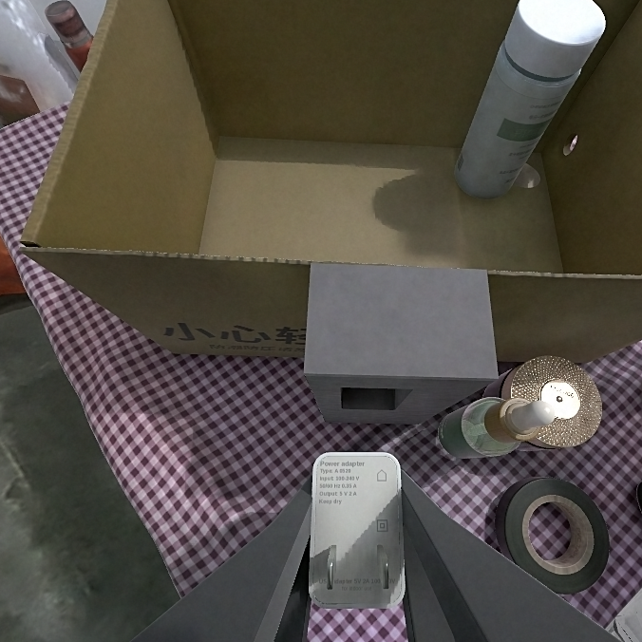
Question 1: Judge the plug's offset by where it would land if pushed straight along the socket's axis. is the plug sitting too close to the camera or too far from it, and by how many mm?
too close to the camera, 18 mm
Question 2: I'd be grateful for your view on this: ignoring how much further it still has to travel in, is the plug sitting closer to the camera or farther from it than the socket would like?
closer
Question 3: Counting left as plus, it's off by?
6 mm
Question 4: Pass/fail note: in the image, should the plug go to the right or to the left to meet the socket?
To the right
